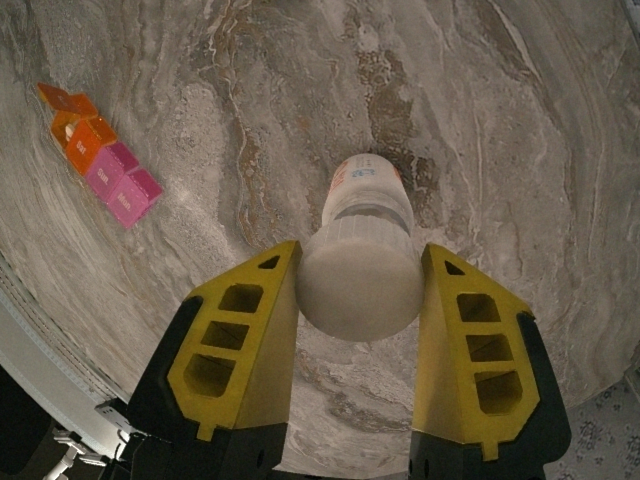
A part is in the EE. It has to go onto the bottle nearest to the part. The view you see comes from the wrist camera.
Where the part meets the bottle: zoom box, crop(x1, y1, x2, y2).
crop(260, 150, 480, 370)
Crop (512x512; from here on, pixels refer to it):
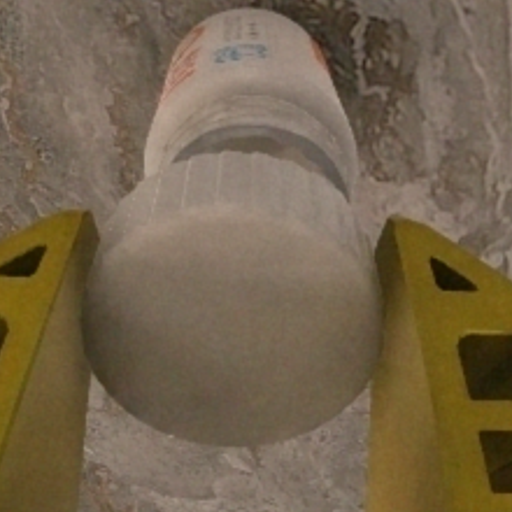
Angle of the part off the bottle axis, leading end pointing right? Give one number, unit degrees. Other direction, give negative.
1
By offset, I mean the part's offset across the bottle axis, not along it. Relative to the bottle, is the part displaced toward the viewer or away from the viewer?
Toward the viewer
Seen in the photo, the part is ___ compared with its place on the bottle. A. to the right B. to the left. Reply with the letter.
B
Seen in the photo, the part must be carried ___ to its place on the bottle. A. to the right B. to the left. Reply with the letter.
A
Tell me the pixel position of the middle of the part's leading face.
[234, 279]
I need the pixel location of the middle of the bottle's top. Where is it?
[252, 218]
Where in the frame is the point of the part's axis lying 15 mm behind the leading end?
[231, 342]
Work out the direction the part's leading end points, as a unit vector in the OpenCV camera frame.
[0.14, -0.46, 0.88]
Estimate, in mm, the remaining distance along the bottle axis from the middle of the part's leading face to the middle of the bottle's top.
23.3 mm
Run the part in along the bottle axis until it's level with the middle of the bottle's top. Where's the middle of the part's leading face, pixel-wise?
[236, 207]
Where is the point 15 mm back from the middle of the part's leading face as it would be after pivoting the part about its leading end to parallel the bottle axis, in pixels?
[233, 341]
